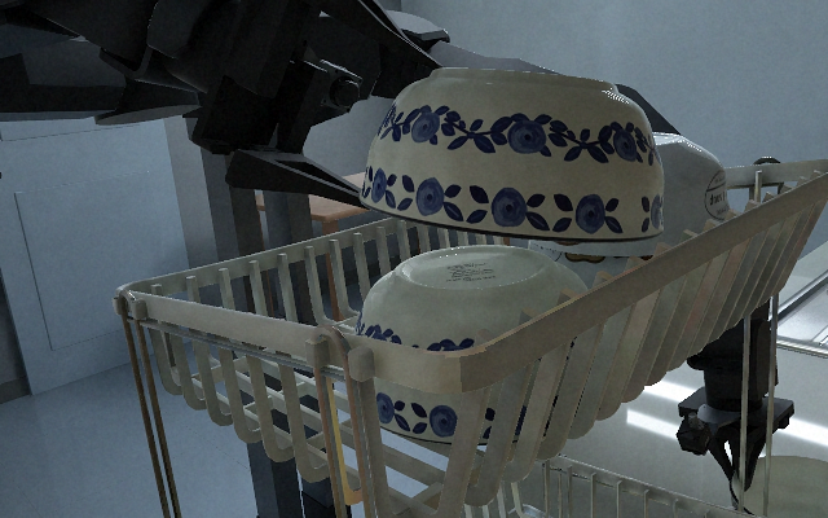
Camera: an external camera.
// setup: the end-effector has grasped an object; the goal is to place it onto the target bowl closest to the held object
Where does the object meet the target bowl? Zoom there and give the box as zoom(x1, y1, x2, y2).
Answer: zoom(260, 0, 760, 500)
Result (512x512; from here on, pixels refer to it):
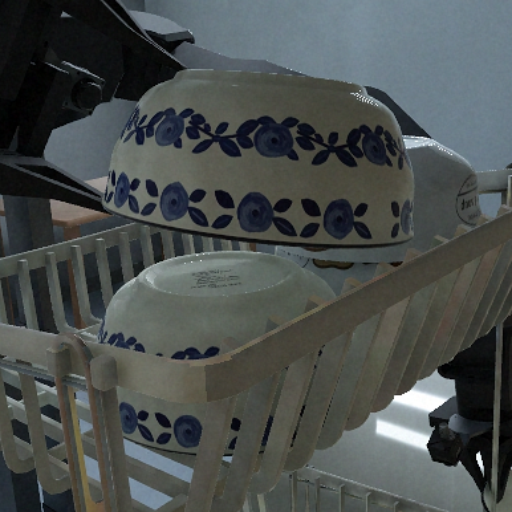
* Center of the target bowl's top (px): (218, 271)
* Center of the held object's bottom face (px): (253, 218)
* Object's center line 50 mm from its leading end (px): (265, 117)
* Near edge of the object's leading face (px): (262, 244)
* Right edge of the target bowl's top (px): (302, 267)
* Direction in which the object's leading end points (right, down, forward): [-0.09, 0.97, 0.21]
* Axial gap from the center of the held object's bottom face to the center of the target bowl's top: 33.0 mm
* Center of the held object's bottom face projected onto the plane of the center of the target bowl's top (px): (256, 280)

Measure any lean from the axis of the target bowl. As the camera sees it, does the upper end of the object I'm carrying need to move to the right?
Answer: No

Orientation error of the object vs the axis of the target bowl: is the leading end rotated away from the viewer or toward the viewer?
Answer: Toward

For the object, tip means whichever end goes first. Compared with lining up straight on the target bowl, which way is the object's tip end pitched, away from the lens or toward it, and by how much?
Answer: Toward the lens, 4°

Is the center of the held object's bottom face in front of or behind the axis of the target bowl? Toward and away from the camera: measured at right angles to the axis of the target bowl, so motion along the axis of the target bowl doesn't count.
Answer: In front

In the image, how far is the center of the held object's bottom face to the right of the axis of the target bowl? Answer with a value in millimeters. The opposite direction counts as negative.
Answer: 20.0

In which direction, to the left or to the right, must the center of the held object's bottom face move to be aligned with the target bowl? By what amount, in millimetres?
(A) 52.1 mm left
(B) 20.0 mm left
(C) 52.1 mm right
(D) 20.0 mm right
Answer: B
